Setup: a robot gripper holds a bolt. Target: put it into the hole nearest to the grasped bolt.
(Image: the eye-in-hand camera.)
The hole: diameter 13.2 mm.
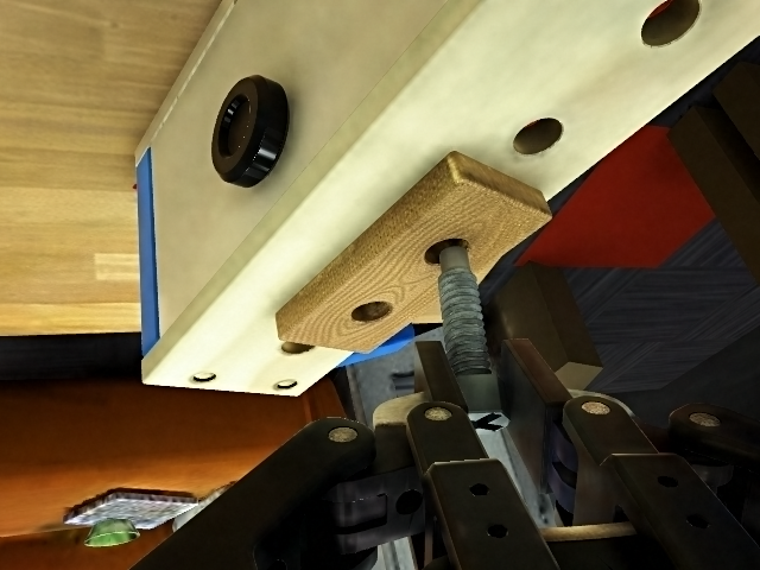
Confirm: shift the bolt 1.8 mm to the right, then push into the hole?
Not yet. That move goes the wrong way. Swing the bolt's tail end 9° to the right and 3° away from the viewer, pivoting on its leading end. Move the bolt 1.8 mm to the left. Then push it straight in.
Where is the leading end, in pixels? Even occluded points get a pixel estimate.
(453, 253)
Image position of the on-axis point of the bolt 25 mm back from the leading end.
(463, 328)
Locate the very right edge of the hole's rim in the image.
(468, 245)
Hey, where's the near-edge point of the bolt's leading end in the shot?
(450, 245)
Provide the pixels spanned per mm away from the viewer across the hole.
1.8
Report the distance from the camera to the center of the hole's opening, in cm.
19.1 cm
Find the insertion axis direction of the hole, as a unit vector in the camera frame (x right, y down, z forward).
[-0.21, -0.84, 0.50]
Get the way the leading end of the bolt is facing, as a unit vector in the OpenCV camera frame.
[-0.05, -0.85, 0.53]
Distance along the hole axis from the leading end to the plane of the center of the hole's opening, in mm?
1.6 mm
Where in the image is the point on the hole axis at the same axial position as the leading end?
(448, 256)
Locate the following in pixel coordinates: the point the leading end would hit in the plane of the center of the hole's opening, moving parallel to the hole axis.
(451, 249)
